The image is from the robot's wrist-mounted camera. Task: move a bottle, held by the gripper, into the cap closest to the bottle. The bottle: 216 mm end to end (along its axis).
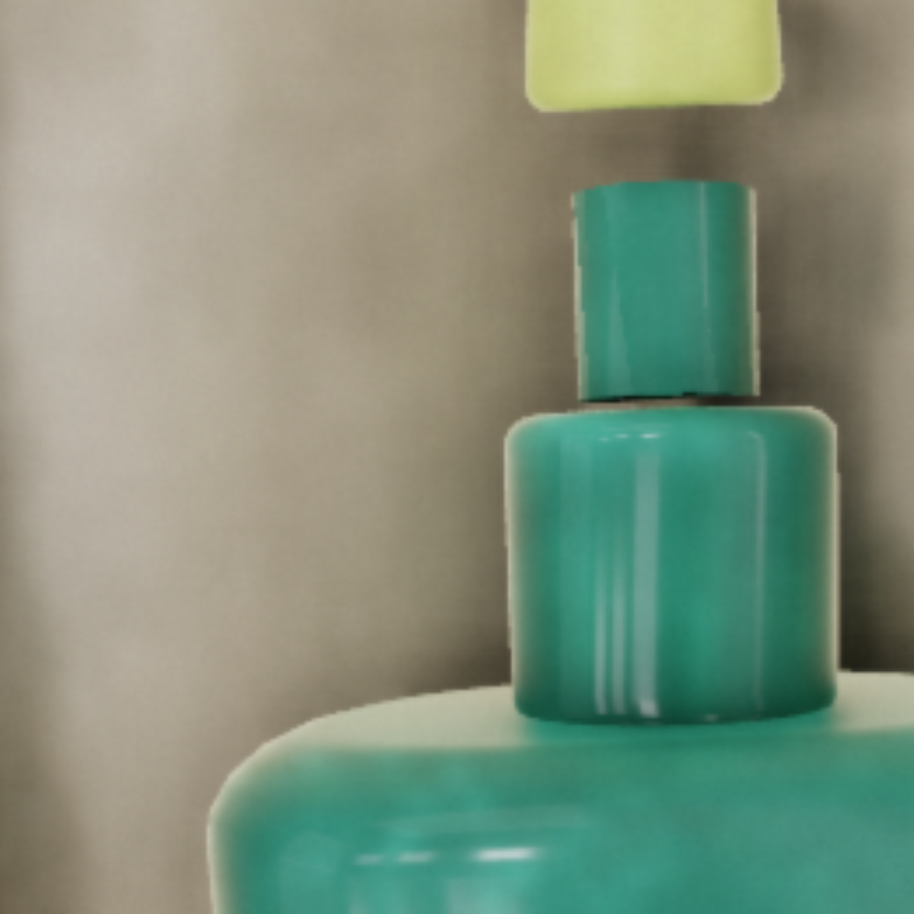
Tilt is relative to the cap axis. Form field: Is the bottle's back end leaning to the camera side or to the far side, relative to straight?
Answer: The back end leans 10.6° to the camera side.
